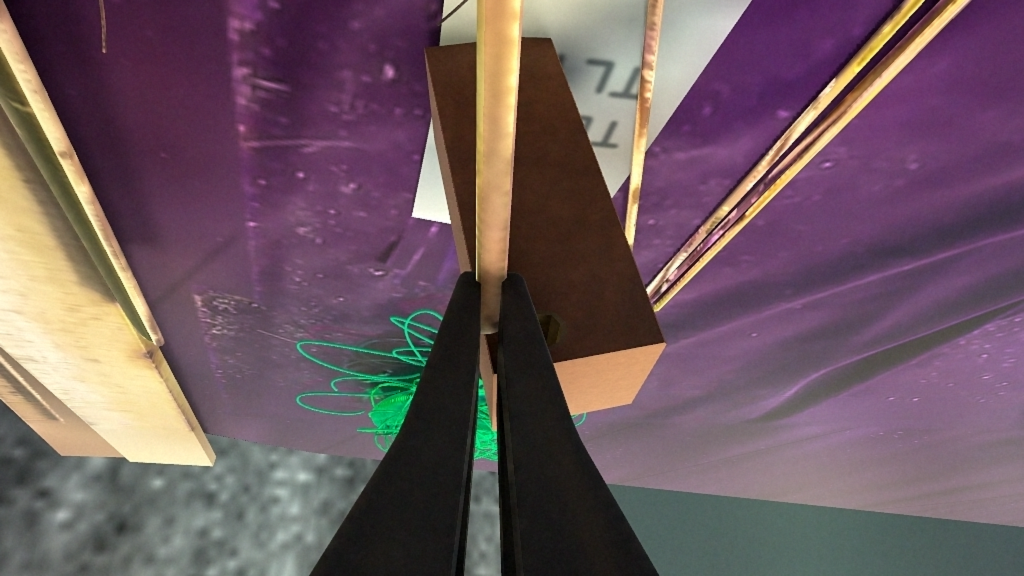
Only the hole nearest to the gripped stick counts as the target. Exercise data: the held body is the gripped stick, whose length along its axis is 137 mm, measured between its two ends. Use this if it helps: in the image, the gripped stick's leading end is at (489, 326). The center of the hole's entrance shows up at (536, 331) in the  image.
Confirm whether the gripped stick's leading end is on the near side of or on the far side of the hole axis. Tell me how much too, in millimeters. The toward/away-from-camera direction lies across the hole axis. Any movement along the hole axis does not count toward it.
near side, 1.6 mm

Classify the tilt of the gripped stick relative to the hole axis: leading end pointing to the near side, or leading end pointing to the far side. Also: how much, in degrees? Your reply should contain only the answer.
far side, 1°

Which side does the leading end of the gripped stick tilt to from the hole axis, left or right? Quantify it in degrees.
left, 1°

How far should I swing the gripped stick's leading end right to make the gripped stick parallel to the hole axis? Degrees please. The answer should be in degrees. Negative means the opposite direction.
1
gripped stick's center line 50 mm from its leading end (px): (496, 121)
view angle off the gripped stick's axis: 26°
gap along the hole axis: 3.7 mm
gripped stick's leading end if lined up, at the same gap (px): (537, 322)
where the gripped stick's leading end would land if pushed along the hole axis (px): (489, 335)
